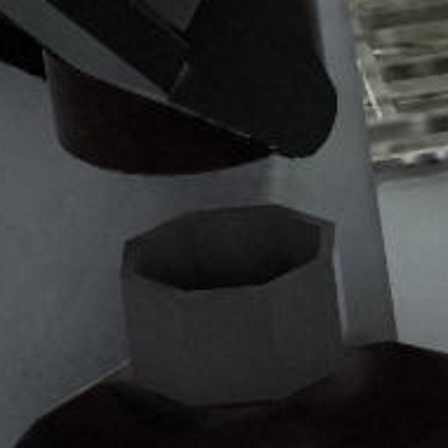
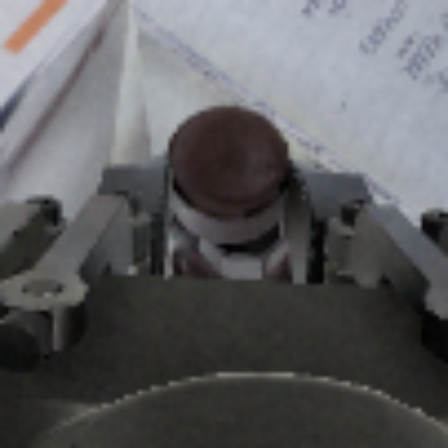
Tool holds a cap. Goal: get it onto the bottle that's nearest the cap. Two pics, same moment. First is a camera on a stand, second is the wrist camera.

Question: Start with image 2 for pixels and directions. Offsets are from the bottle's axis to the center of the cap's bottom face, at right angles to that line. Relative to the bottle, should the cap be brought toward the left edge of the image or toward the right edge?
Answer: It should be brought toward the right edge.
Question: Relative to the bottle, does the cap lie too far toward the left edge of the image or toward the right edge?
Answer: It lies too far toward the left edge.
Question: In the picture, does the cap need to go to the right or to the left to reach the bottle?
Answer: It needs to go to the right.
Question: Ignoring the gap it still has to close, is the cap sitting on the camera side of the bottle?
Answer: No
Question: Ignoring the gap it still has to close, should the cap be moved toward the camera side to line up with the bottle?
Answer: Yes
